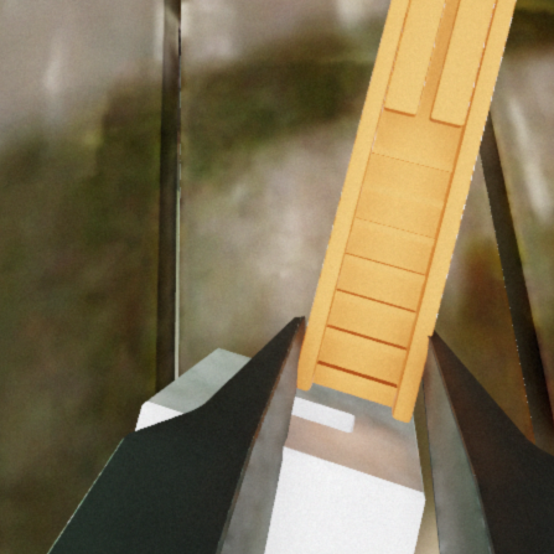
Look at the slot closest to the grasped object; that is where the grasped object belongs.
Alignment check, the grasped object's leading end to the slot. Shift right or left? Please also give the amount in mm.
Left, 8.4 mm
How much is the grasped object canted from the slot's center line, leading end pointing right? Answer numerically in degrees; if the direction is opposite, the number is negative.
-1
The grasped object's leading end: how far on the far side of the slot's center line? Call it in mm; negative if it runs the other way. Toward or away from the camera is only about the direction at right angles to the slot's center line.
-0.5
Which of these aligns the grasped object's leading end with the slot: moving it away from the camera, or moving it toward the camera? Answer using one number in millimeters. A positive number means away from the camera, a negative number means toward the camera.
0.5
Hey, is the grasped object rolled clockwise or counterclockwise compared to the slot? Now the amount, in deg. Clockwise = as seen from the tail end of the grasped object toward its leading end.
Counterclockwise, 2 deg
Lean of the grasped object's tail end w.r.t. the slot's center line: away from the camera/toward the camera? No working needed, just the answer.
Toward
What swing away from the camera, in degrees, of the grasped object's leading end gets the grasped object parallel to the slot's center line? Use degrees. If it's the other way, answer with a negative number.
-4
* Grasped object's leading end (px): (350, 397)
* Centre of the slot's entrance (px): (295, 405)
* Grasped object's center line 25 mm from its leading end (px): (389, 245)
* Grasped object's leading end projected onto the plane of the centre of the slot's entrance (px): (345, 422)
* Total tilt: 4 deg
